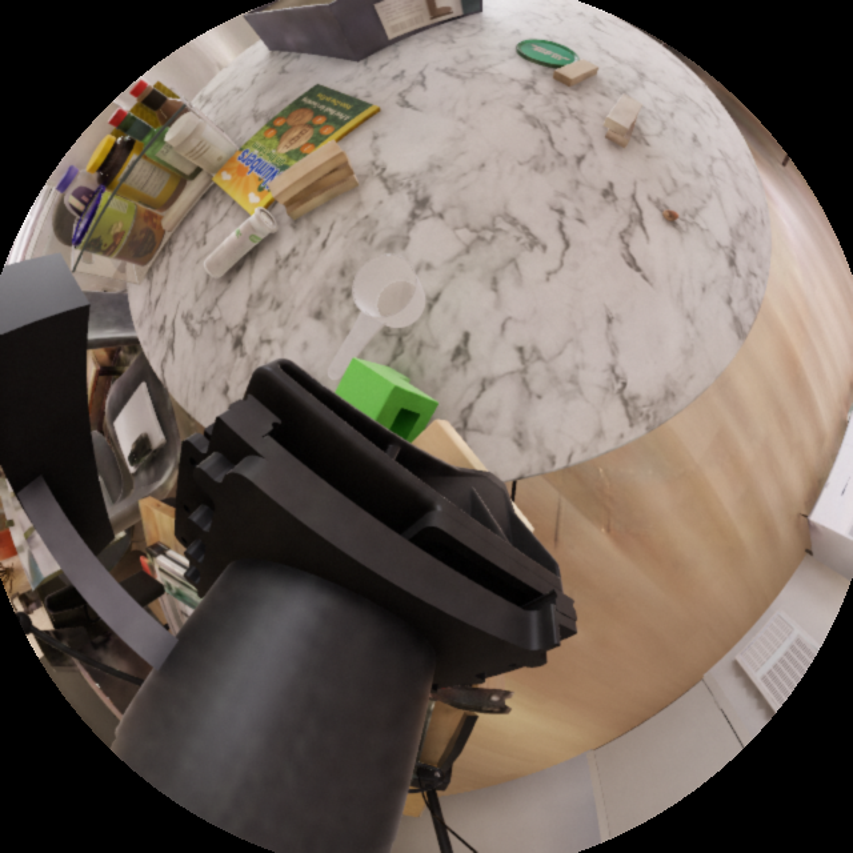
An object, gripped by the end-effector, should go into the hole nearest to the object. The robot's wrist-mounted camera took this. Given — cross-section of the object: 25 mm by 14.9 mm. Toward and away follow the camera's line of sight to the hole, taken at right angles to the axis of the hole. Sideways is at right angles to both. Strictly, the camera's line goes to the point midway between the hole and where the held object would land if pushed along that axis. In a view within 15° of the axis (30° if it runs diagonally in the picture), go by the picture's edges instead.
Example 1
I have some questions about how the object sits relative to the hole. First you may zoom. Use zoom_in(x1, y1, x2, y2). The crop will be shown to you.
zoom_in(360, 370, 510, 520)
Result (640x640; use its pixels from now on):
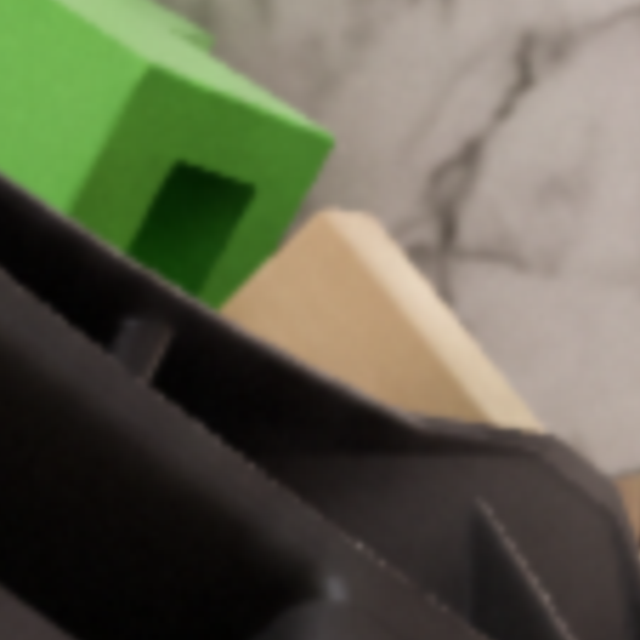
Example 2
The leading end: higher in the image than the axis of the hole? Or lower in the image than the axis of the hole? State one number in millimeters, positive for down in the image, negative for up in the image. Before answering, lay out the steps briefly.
Leading end at x=279, y=276, hole at x=166, y=269
Gap along the axis ≈ 15.9 mm
Pushed straight in, it lands at x=197, y=214
Its miss has a component of 62.7 px up in the image
Scale that way ≈ 7.52 px/mm
Offset = 62.7 / 7.52 = 8.3 mm
Final answer: -8.3
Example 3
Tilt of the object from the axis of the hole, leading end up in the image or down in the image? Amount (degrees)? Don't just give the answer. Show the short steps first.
Leading end at x=279, y=276
10 mm back along its center line: x=326, y=337
If it were straight, that would be at x=335, y=318
The difference has a component of 20.2 px down in the image
At about 8.12 px/mm, that's 20.2 / 8.12 = 2.5 mm
Its tail end leans asin(2.5 / 10) = 14° that way, so its leading end points up in the image
Final answer: 14 degrees up
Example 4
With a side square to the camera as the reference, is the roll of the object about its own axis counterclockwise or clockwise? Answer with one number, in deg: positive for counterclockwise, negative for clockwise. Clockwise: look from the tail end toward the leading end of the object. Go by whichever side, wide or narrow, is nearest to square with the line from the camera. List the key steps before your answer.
Across its leading end, its midline runs from x=215, y=340 to x=347, y=209
Square to the camera, that would run from x=202, y=337 to x=357, y=215
So it's rolled about 21° counterclockwise
Final answer: +21
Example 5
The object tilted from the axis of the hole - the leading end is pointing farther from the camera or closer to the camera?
closer
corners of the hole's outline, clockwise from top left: x=175, y=159, x=259, y=186, x=158, y=366, x=68, y=356
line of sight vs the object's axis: 72 degrees
